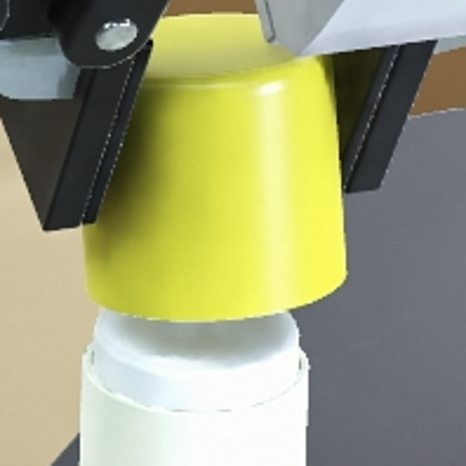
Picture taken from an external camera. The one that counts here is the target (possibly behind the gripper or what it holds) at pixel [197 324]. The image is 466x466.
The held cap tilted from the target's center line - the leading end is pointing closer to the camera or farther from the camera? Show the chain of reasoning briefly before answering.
Leading end at (216, 281)
20 mm back along its center line: (206, 121)
If it were straight, that would be at (222, 130)
The difference has a component of 10.9 px farther from the camera
At about 3.57 px/mm, that's 10.9 / 3.57 = 3.1 mm
Its top leans asin(3.1 / 20) = 9° that way, so its leading end points closer to the camera
=> closer
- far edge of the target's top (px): (199, 278)
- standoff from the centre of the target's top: 4.9 mm
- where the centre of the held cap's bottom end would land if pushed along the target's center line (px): (214, 318)
